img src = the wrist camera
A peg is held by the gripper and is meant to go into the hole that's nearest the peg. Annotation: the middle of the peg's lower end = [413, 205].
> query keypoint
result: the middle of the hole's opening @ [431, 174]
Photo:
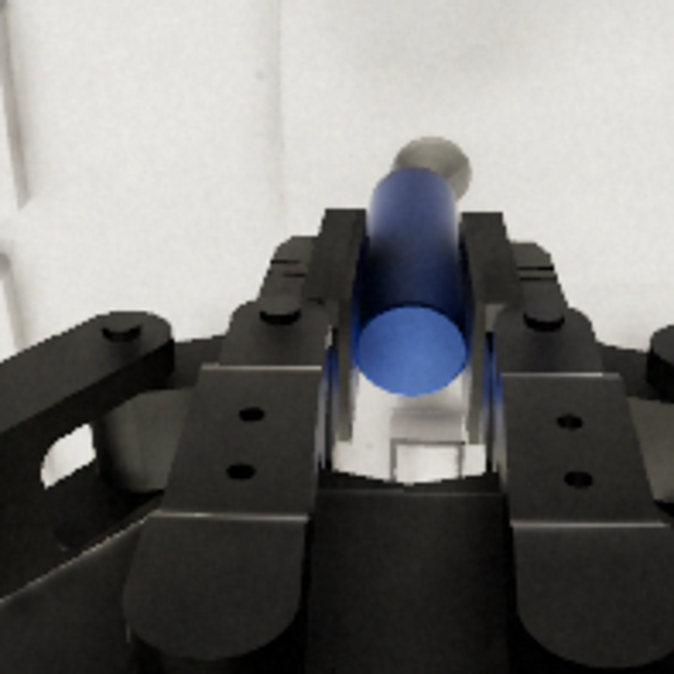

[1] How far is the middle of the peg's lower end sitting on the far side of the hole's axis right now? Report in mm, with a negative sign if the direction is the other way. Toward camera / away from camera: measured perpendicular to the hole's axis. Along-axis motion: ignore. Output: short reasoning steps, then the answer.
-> Leading end at [413, 205], hole at [431, 174]
Gap along the axis ≈ 24.2 mm
Pushed straight in, it lands at [414, 153]
Its miss has a component of 20.1 px to the near side
Scale that way ≈ 4.39 px/mm
Offset = 20.1 / 4.39 = 4.6 mm
=> -4.6
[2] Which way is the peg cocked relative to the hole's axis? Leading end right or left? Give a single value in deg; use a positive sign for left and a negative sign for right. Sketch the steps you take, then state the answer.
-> Leading end at [413, 205]
30 mm back along its center line: [412, 286]
If it were straight, that would be at [410, 289]
The difference has a component of 1.3 px right
At about 6.35 px/mm, that's 1.3 / 6.35 = 0.2 mm
Its tail end leans asin(0.2 / 30) = 0° that way
=> 0
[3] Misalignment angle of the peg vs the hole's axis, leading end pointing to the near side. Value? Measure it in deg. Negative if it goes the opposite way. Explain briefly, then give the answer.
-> Leading end at [413, 205]
30 mm back along its center line: [412, 286]
If it were straight, that would be at [410, 289]
The difference has a component of 3.1 px to the near side
At about 5.42 px/mm, that's 3.1 / 5.42 = 0.6 mm
Its tail end leans asin(0.6 / 30) = 1° that way, so its leading end points to the far side
=> -1
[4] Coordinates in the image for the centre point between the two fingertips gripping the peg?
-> [411, 282]
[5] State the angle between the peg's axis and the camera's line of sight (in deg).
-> 25
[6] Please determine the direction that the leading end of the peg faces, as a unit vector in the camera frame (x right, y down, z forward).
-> [0.00, -0.36, 0.93]
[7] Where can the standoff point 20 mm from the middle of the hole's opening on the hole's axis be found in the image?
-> [431, 217]
